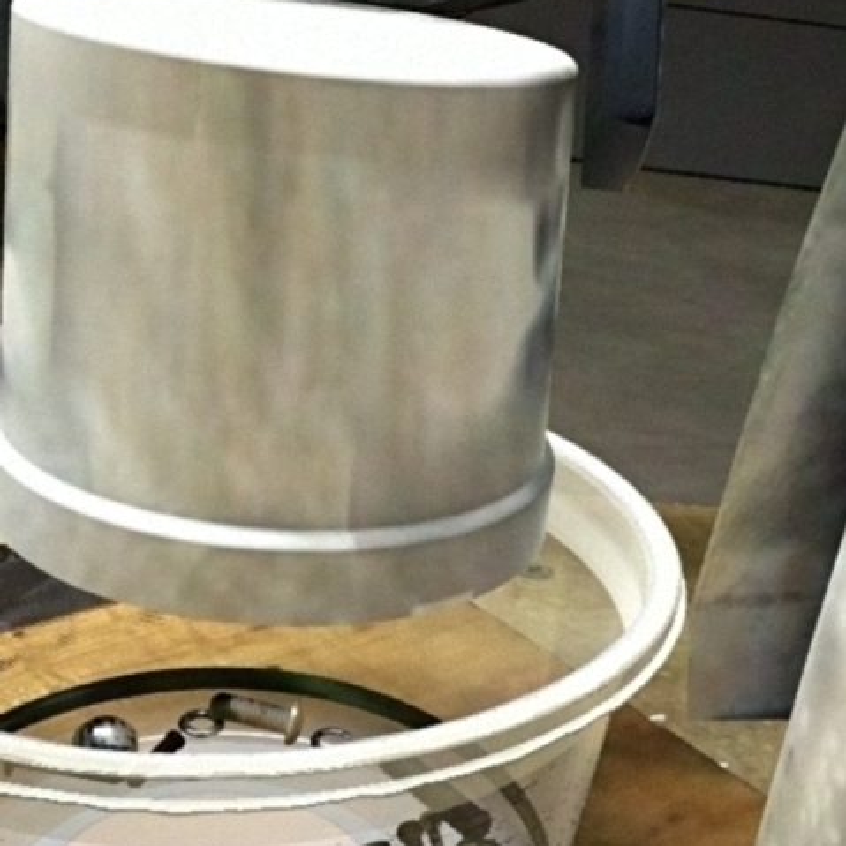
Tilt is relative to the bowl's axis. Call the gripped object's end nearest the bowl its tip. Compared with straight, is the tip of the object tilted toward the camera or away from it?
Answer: The tip is tilted 2° toward the camera.

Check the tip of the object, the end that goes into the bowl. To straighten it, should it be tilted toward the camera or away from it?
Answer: Away from it

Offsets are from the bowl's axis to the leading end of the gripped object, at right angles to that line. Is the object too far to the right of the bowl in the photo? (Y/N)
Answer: Y

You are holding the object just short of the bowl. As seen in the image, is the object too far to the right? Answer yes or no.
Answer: Yes
